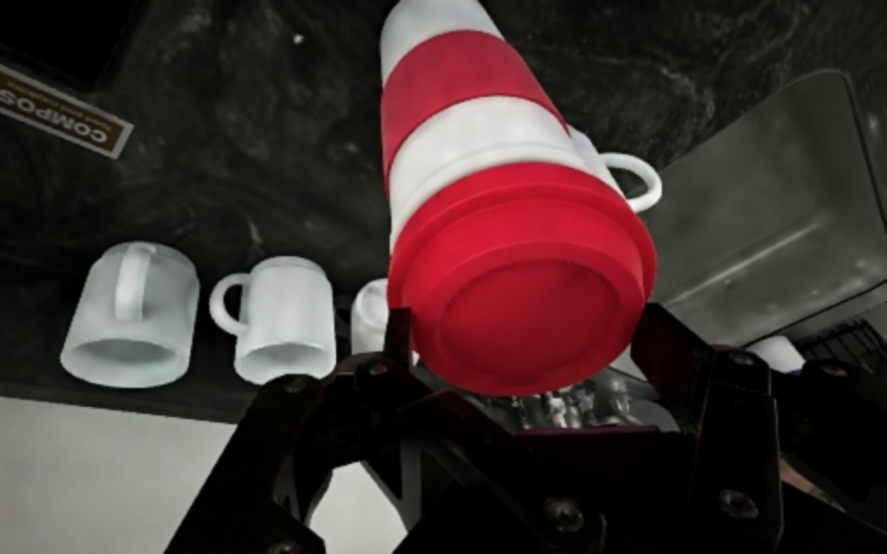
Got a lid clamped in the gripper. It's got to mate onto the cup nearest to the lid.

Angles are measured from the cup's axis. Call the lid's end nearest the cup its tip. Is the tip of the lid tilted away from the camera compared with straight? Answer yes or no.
yes
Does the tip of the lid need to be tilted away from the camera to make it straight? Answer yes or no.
no
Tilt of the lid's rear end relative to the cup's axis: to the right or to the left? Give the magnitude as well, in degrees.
left, 3.5°
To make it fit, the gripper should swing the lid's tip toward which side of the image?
Left
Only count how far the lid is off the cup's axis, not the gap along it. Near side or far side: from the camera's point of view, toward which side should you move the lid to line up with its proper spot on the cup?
Far side
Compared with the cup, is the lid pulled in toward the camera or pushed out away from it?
Pulled in
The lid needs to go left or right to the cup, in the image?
Left
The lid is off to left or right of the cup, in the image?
Right
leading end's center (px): [514, 273]
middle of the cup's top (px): [502, 246]
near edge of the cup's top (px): [475, 166]
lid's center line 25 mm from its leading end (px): [525, 322]
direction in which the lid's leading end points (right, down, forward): [-0.04, -0.66, 0.75]
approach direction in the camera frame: [-0.17, -0.79, 0.58]
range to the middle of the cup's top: 19.3 cm
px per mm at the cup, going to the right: 2.5
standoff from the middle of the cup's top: 16 mm
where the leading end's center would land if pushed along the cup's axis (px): [503, 242]
